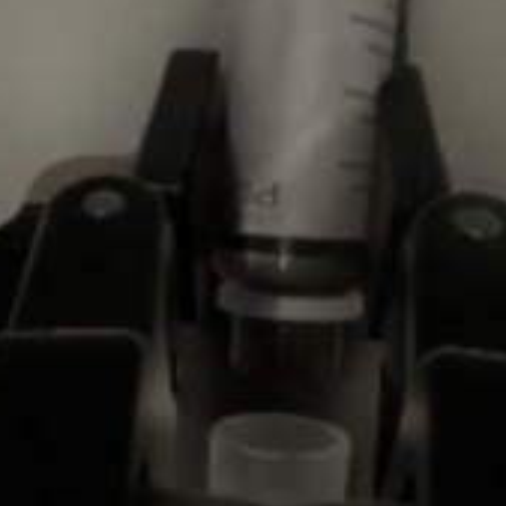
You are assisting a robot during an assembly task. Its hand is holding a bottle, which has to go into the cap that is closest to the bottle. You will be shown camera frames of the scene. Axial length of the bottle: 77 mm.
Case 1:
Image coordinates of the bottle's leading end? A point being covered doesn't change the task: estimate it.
(284, 366)
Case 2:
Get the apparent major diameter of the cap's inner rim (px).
114 px
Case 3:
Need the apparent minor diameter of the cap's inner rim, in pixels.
36 px
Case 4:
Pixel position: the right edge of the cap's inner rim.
(337, 438)
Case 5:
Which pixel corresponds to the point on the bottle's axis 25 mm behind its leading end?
(296, 202)
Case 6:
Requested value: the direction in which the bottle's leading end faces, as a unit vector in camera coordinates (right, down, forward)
[-0.06, 0.98, 0.17]
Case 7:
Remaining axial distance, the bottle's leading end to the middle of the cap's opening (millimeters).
10.9 mm
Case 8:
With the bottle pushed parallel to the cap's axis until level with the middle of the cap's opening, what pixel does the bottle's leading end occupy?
(279, 433)
